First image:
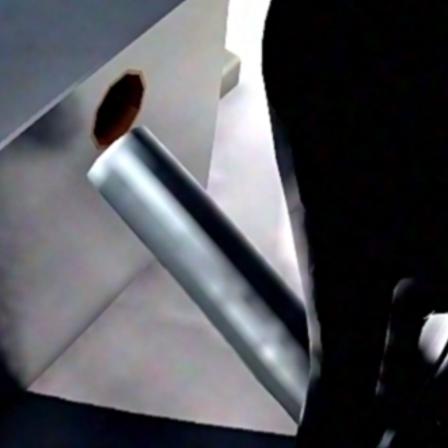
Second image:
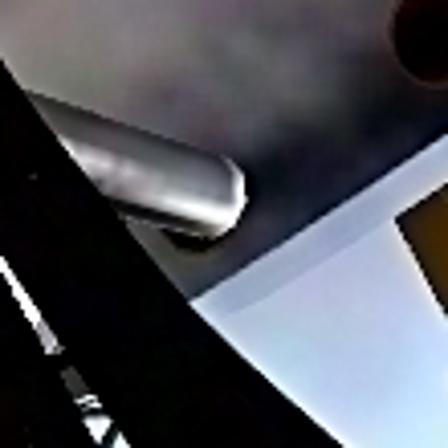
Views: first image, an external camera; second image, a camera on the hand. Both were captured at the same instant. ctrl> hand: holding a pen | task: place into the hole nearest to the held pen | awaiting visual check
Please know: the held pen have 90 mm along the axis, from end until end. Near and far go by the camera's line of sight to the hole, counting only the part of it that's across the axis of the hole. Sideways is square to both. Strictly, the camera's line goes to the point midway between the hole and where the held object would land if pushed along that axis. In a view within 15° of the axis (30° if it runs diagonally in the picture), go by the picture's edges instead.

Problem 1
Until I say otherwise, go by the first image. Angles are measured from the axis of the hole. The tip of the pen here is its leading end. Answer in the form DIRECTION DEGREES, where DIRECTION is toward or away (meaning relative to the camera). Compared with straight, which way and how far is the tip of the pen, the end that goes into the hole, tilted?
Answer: toward 11

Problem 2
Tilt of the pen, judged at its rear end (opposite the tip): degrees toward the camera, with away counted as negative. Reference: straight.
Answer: -11°

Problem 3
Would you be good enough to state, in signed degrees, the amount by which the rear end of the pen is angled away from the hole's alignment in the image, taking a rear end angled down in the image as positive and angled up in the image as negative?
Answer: +17°

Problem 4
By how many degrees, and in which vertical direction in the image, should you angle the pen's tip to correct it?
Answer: 17° down

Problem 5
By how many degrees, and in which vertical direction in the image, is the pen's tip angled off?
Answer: 17° up

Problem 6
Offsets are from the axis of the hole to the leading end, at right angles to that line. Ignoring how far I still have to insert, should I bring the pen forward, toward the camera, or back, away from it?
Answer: I should bring it back.

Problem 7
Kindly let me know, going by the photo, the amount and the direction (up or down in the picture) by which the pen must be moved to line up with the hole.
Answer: Up, 5 mm

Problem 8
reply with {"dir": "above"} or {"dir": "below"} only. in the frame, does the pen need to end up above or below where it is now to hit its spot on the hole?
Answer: {"dir": "above"}
